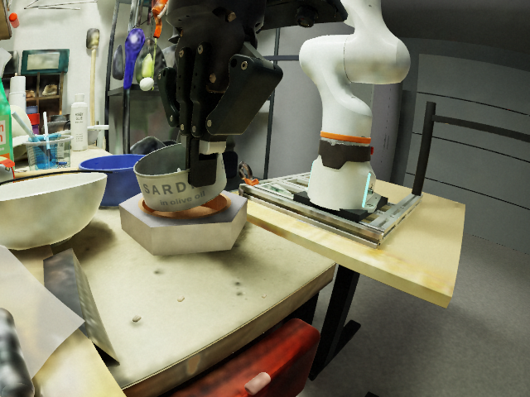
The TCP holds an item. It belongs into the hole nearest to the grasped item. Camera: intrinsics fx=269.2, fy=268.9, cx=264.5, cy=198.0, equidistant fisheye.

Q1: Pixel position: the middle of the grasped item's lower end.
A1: (185, 189)

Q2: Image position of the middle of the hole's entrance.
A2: (184, 200)

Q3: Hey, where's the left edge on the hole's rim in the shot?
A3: (142, 201)

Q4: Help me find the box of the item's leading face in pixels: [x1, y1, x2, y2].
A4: [145, 171, 226, 212]

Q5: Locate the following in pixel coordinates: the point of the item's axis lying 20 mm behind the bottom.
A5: (180, 170)

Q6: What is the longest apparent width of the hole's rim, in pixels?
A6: 85 px

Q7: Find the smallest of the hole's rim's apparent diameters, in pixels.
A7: 28 px

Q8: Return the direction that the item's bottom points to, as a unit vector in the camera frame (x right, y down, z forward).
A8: [0.09, 0.86, 0.49]

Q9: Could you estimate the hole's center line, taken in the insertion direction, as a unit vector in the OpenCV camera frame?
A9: [-0.08, 0.95, 0.31]

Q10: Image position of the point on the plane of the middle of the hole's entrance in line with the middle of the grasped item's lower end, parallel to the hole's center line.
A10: (185, 200)

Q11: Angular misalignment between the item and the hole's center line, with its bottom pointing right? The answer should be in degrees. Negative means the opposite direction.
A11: 13

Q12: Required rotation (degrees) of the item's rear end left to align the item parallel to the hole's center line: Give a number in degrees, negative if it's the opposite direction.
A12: -13

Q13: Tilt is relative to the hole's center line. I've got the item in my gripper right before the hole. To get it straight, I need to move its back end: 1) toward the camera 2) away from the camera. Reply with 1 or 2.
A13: 2

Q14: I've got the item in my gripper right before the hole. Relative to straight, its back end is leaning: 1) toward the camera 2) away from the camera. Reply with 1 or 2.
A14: 1

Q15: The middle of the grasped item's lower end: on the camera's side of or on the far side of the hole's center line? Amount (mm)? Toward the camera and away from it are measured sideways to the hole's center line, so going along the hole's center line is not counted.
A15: Can't tell exactly from this view: somewhere between 10.0 mm to the camera's side and 3.0 mm to the far side. I'd look again from closer, or from another side.
